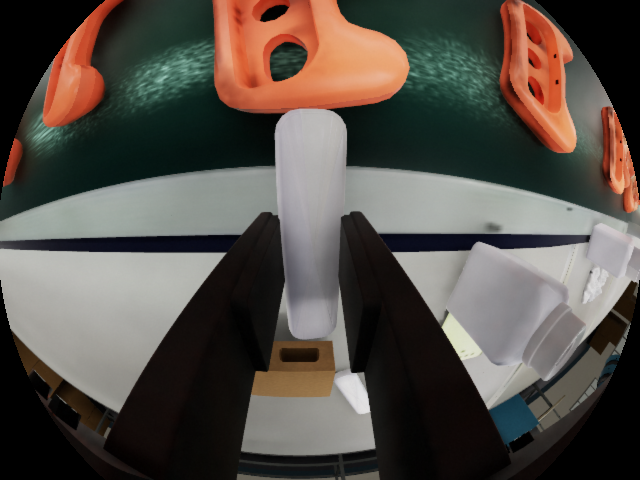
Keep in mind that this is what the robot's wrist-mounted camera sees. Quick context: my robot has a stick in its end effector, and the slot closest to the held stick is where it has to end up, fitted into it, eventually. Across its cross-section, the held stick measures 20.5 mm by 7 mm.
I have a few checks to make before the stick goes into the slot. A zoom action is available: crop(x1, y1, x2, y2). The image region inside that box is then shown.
crop(150, 140, 430, 420)
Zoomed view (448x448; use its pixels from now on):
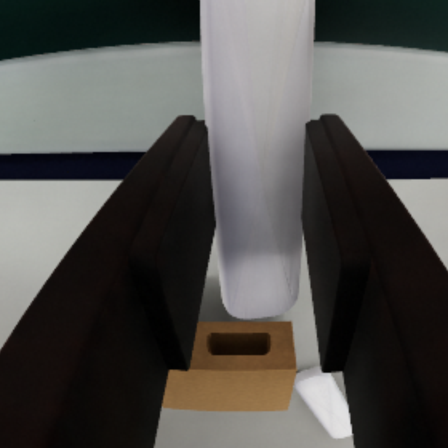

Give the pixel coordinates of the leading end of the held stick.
(260, 311)

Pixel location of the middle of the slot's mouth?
(238, 344)

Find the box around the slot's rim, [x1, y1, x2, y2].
[206, 332, 271, 355]

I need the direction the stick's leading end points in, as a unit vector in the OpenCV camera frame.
[-0.01, 0.90, 0.44]

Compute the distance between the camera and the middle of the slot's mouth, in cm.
13.0 cm

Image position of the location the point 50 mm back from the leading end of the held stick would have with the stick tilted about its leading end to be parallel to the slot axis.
(261, 162)

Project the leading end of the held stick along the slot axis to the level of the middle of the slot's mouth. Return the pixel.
(260, 355)

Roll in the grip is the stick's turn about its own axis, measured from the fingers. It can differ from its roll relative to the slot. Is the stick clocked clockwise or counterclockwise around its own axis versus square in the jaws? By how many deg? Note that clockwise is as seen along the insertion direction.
Counterclockwise, 10°

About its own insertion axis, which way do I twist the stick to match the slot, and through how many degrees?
Clockwise, through 7 degrees.

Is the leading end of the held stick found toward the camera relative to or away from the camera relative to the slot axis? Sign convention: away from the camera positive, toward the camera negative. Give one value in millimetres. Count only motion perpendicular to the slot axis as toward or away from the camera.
-5

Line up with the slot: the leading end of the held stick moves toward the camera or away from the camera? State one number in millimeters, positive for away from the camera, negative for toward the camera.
+5

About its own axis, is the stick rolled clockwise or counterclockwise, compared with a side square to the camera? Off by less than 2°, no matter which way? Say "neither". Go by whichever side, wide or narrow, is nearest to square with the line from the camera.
Counterclockwise

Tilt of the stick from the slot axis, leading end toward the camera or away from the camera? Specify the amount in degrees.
Toward, 7°

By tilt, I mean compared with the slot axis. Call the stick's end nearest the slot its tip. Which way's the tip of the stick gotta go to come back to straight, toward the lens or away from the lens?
Away
